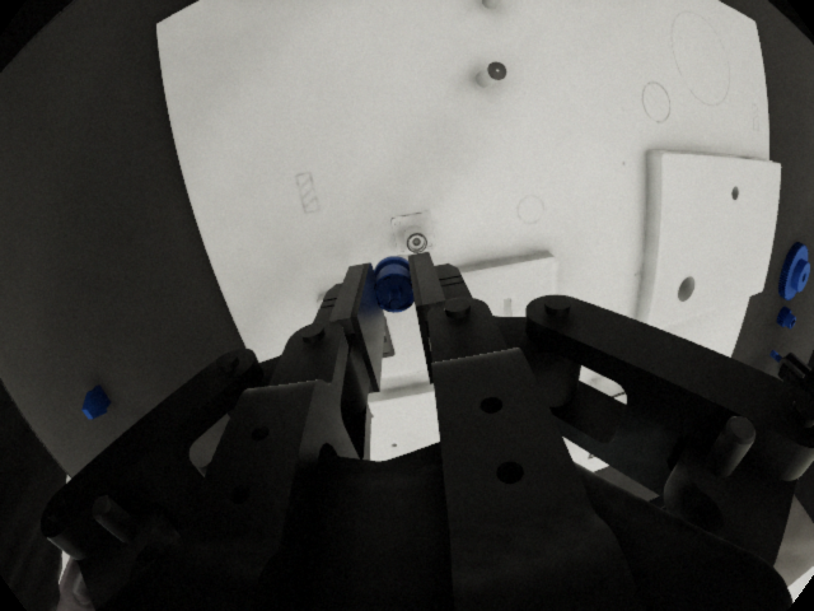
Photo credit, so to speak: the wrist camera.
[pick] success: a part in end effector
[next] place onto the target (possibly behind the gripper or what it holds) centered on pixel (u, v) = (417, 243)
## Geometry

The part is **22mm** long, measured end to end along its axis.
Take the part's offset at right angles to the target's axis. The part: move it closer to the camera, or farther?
Closer
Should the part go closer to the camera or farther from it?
Closer
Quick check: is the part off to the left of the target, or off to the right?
It's off to the left.
